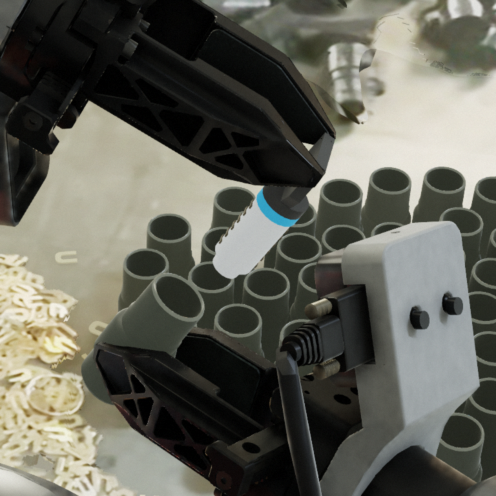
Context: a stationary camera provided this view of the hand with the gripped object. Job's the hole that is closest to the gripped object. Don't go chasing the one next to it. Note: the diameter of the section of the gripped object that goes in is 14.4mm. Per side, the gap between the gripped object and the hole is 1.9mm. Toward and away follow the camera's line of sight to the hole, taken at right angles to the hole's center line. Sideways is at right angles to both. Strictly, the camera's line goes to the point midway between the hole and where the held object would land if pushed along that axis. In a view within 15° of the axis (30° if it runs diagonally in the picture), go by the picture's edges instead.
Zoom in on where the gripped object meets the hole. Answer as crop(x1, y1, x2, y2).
crop(120, 80, 390, 350)
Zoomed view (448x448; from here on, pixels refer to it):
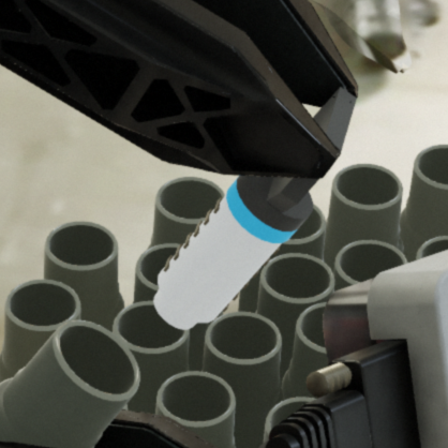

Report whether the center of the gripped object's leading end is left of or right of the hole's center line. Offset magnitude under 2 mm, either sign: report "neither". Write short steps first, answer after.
Leading end at (174,310), hole at (98,358)
Gap along the axis ≈ 20.4 mm
Pushed straight in, it lands at (121,372)
Its miss has a component of 26.7 px right
Scale that way ≈ 4.83 px/mm
Offset = 26.7 / 4.83 = 5.5 mm
=> right

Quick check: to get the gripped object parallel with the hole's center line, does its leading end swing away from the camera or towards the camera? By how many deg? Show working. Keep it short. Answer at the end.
Leading end at (174,310)
50 mm back along its center line: (316,147)
If it were straight, that would be at (313,146)
The difference has a component of 0.8 px away from the camera
At about 2.56 px/mm, that's 0.8 / 2.56 = 0.3 mm
Its rear end leans asin(0.3 / 50) = 0° that way
=> 0°
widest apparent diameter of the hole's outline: 88 px
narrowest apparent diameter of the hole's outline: 52 px
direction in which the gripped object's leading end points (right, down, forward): [-0.55, 0.63, 0.54]
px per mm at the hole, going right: 4.8
